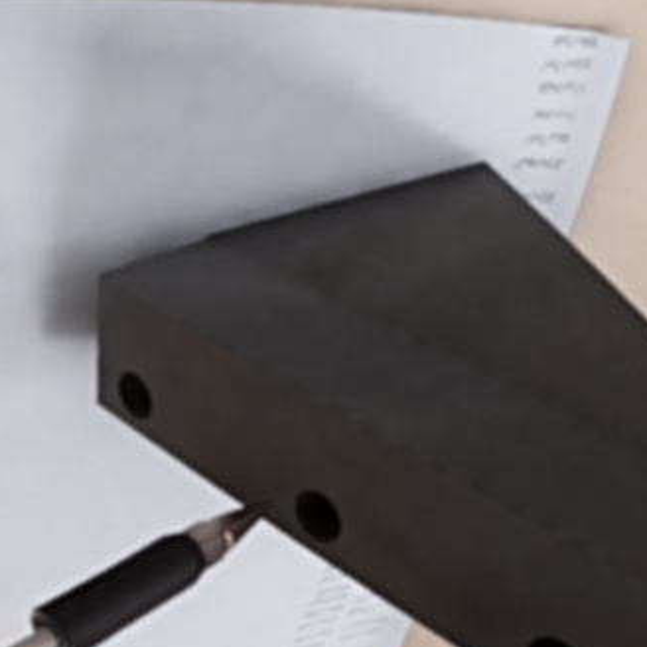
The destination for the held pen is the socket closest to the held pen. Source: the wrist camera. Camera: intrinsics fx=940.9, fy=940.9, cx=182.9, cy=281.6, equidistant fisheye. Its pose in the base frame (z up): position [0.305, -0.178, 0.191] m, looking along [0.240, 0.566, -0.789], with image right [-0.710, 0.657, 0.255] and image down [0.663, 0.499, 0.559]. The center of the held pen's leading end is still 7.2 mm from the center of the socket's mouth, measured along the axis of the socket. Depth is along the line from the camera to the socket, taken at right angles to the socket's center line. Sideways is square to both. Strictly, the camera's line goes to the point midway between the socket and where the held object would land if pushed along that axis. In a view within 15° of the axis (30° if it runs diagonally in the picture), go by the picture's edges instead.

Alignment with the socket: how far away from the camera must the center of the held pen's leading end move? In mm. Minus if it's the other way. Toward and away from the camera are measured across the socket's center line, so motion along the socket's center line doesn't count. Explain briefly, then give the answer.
Leading end at (271, 501), socket at (317, 516)
Gap along the axis ≈ 7.2 mm
Pushed straight in, it lands at (296, 486)
Its miss has a component of 1.1 px farther from the camera
Scale that way ≈ 3.3 px/mm
Offset = 1.1 / 3.3 = 0.3 mm
Final answer: -0.3
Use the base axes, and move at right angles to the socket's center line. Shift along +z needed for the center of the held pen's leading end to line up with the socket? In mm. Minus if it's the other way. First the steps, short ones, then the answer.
Move down in the image ≈ 7.3 mm, along [0.10, 0.60, 0.79]
Move farther from the camera ≈ -0.3 mm, along [0.83, 0.39, -0.40]
z: 7.3 × 0.79 + -0.3 × -0.4 = 5.9 mm
Final answer: 5.9
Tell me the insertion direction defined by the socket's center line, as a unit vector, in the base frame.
[-0.54, 0.70, -0.46]
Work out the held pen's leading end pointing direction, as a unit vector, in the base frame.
[-0.54, 0.69, -0.48]
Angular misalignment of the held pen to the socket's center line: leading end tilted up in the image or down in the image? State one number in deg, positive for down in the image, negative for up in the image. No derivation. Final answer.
-1
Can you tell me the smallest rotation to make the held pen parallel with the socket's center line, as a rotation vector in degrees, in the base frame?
[1, 1, 0]
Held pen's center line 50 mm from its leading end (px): (64, 629)
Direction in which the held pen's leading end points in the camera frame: [0.72, -0.28, 0.64]
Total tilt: 1°
